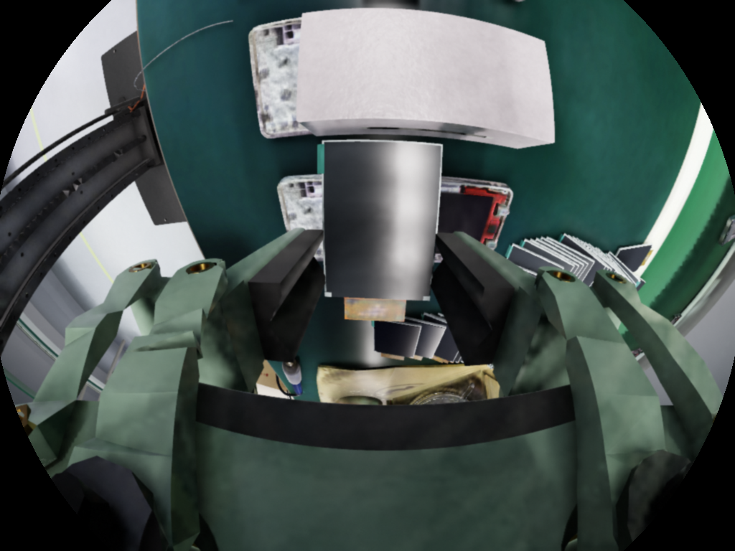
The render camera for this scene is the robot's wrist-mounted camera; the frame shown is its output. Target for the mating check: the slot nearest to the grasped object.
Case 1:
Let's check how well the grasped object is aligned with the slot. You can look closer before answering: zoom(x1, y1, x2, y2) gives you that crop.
zoom(190, 40, 550, 400)
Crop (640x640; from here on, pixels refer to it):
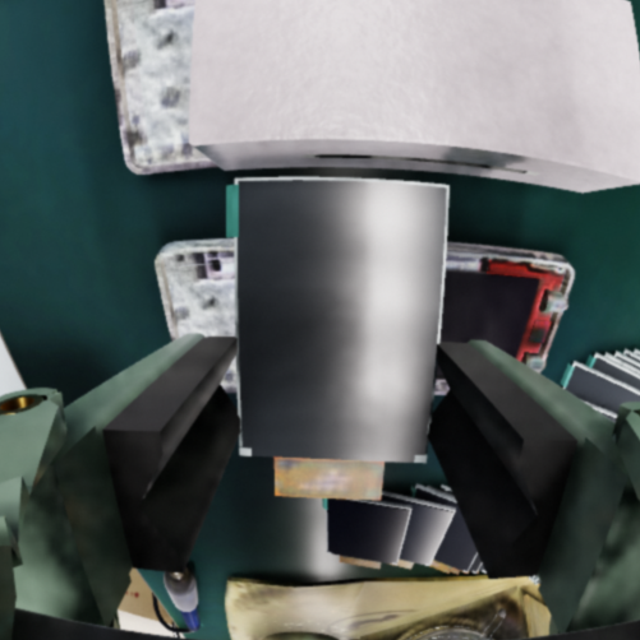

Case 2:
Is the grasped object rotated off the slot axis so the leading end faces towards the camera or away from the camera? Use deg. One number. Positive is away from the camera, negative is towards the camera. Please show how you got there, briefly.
If it were straight, the grasped object would be seen about 80° from end-on
It's seen about 81° from end-on
Its rear end leans 81 - 80 = 1° away from the camera, so its leading end points towards the camera
So: -1

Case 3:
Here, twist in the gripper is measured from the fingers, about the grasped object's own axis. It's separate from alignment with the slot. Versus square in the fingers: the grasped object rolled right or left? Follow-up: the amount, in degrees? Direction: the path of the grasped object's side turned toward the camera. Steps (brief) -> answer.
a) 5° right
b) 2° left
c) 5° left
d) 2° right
Across its leading end, its midline runs from (226, 179) to (448, 183)
Square in the fingers, that would run from (225, 178) to (448, 183)
So it's rolled about 2° left
So: b

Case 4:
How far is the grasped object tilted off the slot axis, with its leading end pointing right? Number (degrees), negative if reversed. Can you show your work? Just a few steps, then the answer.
Leading end at (337, 176)
50 mm back along its center line: (332, 413)
If it were straight, that would be at (335, 415)
The difference has a component of 3.1 px left
At about 4.6 px/mm, that's 3.1 / 4.6 = 0.7 mm
Its rear end leans asin(0.7 / 50) = 1° that way, so its leading end points right
So: +1

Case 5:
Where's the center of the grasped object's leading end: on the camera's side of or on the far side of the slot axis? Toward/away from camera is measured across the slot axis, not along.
camera's side

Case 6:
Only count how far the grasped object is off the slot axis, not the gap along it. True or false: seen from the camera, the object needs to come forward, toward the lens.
False

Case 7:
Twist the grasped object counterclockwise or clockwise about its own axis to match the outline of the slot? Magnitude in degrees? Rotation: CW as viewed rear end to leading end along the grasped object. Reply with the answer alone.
clockwise, 2°

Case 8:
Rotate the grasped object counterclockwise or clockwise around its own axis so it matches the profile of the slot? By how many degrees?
clockwise, 2°
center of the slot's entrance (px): (424, 160)
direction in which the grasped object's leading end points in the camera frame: [0.01, -0.93, -0.36]
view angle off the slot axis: 78°
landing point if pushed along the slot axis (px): (337, 154)
